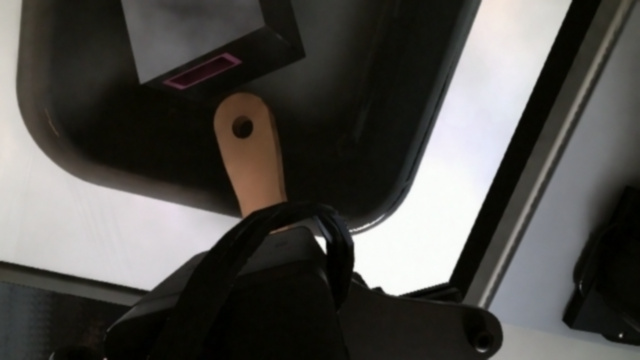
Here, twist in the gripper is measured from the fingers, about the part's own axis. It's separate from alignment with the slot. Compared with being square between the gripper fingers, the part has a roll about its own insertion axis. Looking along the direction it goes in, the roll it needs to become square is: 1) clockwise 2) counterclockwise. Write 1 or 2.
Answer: 1

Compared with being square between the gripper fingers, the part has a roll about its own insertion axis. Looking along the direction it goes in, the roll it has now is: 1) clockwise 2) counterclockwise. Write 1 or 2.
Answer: 2

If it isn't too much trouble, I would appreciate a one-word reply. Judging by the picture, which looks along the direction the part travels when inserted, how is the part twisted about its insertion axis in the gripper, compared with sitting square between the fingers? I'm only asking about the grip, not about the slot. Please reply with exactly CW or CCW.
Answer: CCW

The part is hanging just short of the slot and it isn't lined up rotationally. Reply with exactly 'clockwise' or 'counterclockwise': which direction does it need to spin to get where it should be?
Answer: counterclockwise

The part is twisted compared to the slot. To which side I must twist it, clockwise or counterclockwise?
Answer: Counterclockwise

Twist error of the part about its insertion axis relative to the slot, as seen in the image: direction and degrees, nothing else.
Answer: clockwise 10°

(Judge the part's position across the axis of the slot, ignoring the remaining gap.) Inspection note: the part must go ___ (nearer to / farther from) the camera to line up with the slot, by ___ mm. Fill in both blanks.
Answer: Nearer to, 7.7 mm

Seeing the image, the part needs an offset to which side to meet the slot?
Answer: The left

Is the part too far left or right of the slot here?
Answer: right
